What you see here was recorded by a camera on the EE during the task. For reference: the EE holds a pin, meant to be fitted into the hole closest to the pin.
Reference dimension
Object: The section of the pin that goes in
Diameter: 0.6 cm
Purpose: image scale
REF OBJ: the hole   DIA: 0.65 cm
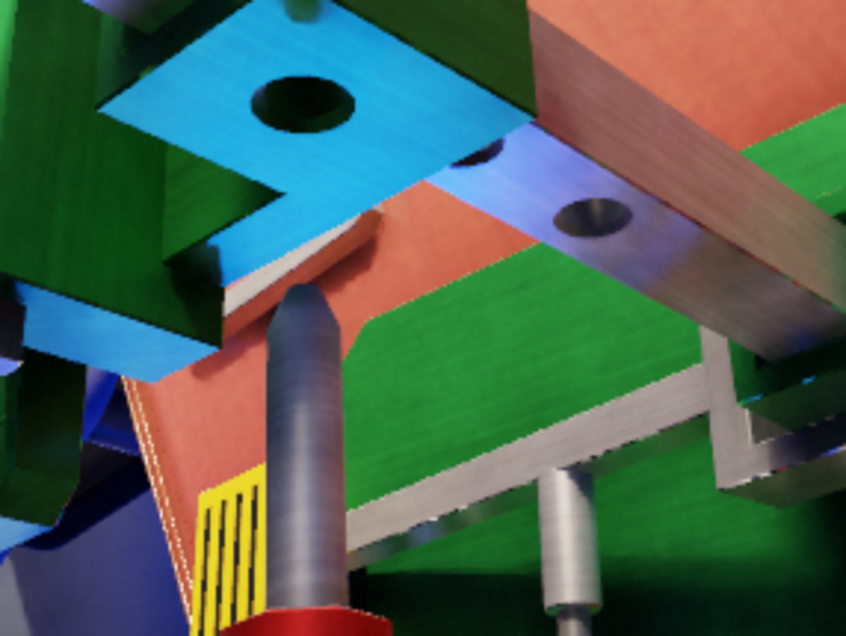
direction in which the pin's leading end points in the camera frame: [-0.08, -0.84, 0.53]
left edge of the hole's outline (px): (259, 103)
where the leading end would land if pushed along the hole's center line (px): (303, 152)
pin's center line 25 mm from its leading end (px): (306, 580)
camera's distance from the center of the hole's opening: 12.0 cm
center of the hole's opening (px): (302, 103)
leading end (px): (304, 289)
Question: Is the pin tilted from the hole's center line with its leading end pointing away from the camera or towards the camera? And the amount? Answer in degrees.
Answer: away, 5°
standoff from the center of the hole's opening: 13.3 mm
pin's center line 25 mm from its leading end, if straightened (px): (305, 588)
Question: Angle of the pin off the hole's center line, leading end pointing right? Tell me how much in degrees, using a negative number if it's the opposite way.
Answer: 0
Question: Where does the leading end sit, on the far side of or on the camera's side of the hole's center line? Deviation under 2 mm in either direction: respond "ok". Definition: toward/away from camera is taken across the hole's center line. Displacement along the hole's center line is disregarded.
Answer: far side
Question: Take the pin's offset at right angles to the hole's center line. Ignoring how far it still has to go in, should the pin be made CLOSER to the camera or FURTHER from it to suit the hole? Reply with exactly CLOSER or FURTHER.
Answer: CLOSER
